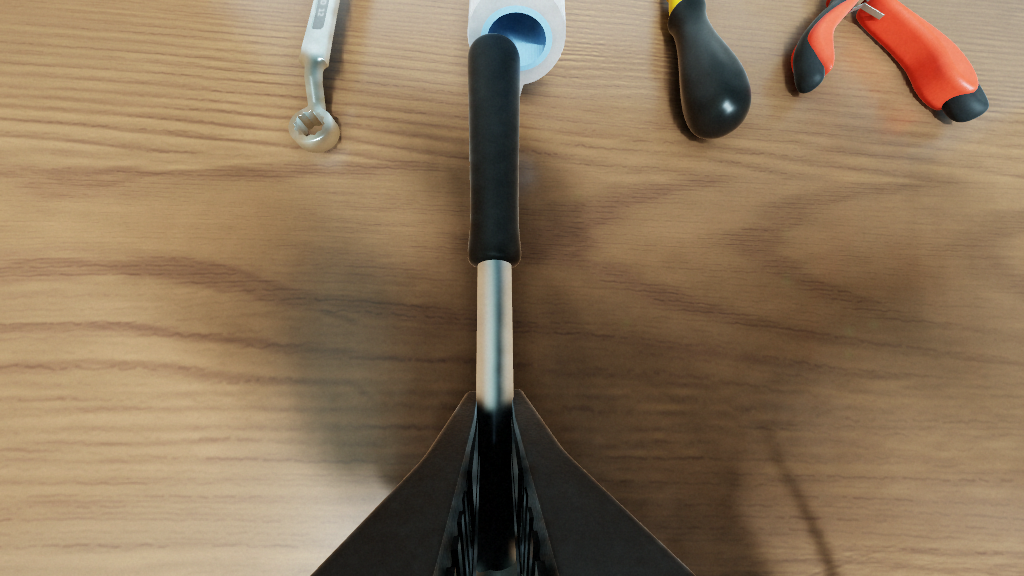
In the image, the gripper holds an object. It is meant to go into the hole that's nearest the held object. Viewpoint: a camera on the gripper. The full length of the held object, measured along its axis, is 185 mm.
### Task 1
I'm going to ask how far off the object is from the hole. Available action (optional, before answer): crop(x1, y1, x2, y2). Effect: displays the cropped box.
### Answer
crop(370, 0, 650, 280)
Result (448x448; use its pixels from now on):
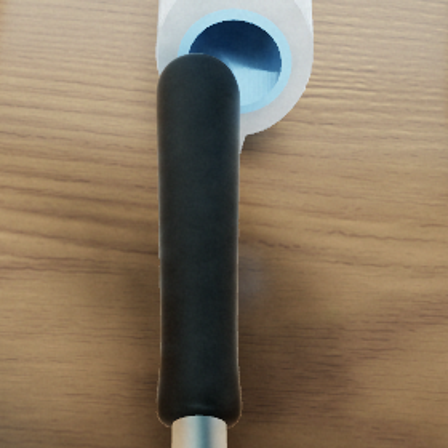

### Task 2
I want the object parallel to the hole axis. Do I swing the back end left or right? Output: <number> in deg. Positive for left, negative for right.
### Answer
1

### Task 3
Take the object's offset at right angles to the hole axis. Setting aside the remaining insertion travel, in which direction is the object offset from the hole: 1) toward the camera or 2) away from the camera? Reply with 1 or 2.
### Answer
2

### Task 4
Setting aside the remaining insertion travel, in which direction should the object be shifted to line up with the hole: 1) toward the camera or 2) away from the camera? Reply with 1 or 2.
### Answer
1

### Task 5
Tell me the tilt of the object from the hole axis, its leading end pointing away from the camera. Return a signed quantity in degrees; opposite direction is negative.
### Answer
-1

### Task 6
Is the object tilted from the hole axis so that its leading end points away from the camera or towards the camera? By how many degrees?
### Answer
Towards, 1°

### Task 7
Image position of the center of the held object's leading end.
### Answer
[198, 81]

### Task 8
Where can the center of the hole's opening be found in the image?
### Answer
[234, 66]

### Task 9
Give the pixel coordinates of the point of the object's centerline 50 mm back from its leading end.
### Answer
[198, 268]

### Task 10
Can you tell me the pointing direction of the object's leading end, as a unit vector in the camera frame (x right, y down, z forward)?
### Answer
[-0.01, -0.97, 0.24]

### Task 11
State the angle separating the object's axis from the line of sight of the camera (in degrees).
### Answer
38°

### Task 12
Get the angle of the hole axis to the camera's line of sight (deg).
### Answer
36°

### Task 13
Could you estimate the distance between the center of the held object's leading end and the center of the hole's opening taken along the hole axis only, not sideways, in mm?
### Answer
0.5 mm

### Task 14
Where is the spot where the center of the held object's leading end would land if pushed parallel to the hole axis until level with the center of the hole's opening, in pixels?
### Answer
[198, 79]
